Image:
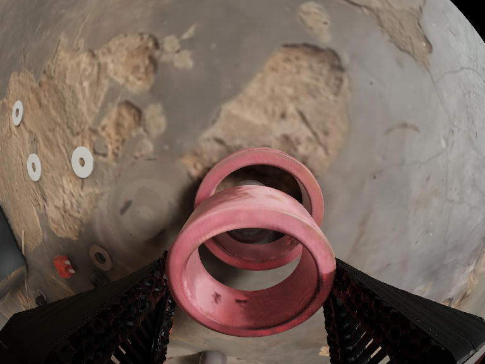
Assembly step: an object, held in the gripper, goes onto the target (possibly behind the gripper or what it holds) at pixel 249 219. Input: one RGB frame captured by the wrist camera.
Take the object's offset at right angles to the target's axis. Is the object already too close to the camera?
No
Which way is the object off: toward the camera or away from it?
Away from the camera, 16.5 mm.
